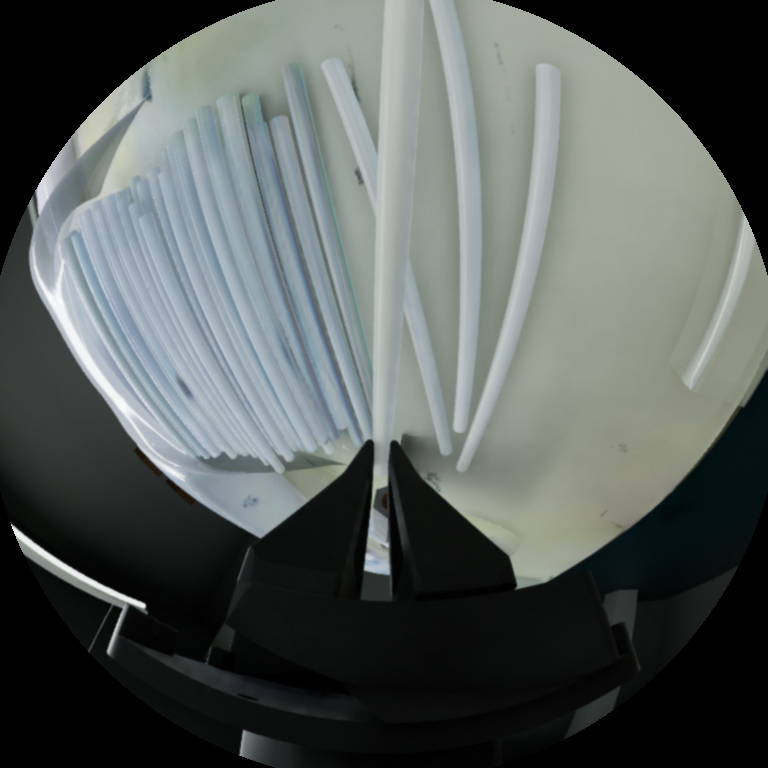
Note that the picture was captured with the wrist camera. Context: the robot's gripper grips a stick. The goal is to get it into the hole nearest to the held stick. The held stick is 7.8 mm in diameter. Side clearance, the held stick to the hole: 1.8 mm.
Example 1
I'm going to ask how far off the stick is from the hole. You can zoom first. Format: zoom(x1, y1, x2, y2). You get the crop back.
zoom(330, 430, 440, 540)
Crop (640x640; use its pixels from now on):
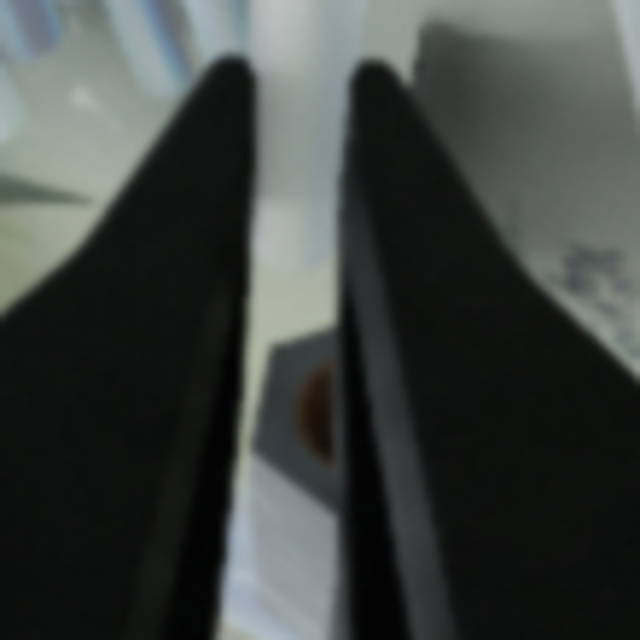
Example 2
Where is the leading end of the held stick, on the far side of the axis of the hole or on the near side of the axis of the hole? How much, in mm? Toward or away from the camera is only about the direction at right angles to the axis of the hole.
far side, 5.5 mm
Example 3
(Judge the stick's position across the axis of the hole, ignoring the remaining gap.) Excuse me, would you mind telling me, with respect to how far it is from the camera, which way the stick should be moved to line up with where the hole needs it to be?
Nearer the camera
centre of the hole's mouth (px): [361, 413]
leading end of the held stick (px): [293, 233]
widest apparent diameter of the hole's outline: 120 px
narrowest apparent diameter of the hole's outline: 107 px
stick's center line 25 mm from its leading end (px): [302, 70]
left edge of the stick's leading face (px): [246, 230]
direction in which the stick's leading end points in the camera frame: [-0.04, 0.71, 0.70]
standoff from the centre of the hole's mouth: 26.2 mm
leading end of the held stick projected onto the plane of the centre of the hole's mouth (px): [291, 356]
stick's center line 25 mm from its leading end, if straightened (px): [296, 69]
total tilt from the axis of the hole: 1°
